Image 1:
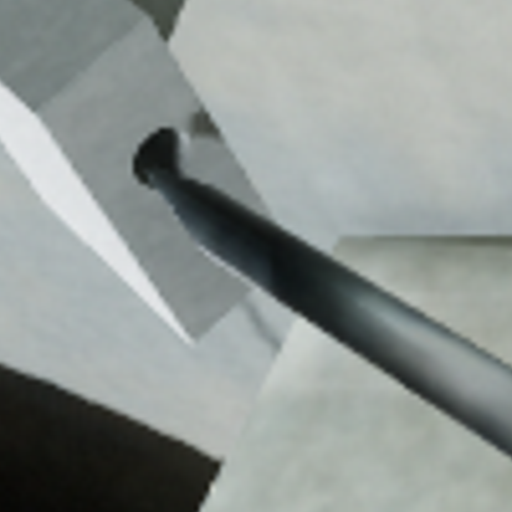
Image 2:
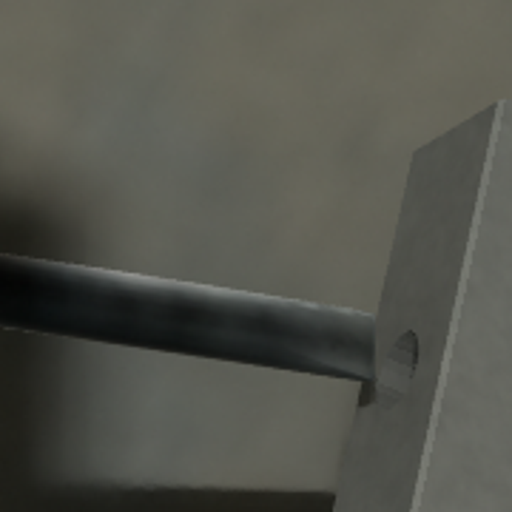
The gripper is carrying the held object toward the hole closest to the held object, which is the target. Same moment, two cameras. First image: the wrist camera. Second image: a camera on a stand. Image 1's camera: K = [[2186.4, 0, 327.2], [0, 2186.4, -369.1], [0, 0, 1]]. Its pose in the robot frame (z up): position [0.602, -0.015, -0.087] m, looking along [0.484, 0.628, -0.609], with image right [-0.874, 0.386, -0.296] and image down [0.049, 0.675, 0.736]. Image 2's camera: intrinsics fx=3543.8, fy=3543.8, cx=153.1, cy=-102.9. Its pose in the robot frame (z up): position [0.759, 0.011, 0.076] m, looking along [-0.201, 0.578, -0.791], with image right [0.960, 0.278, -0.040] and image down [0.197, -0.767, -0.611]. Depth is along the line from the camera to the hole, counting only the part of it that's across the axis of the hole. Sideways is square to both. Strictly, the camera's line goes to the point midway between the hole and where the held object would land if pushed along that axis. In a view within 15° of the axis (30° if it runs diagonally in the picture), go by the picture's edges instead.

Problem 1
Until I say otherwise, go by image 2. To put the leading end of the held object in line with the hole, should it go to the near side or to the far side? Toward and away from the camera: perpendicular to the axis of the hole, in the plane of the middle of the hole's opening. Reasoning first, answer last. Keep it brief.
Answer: Image 2: leading end at [373, 348], hole at [397, 370]
Image 1: leading end at [163, 188], hole at [162, 158]
Let g be the gap along the axis, d the offset away from image 2's camera, and s the offset downward in image 2
s ≈ -0.9 mm
In image 2 it looks 2.5 mm out along the axis: 0.92 g + 0.39 d = 2.5
In image 1 it looks 2.1 mm across the axis (down is positive): -0.81 d - 0.58 s = 2.1
Solving: g = 3.5 mm, d = -1.9 mm
Answer: Far side

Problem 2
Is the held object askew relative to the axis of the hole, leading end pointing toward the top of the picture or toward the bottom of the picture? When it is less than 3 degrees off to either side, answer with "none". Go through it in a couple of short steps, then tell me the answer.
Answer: Leading end at [373, 348]
20 mm back along its center line: [146, 309]
If it were straight, that would be at [158, 258]
The difference has a component of 51.6 px toward the bottom of the picture
At about 12.64 px/mm, that's 51.6 / 12.64 = 4.1 mm
Its rear end leans asin(4.1 / 20) = 12° that way, so its leading end points toward the top of the picture
Answer: Up
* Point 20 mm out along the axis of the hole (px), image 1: [269, 251]
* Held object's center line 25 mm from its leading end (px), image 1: [285, 267]
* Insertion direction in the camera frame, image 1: [-0.57, -0.25, 0.78]
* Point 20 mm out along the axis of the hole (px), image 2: [184, 281]
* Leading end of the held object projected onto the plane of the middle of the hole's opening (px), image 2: [410, 363]
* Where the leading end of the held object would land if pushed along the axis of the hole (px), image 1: [145, 173]

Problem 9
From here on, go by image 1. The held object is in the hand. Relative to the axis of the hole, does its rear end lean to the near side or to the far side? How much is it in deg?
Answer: Near side, 11 degrees
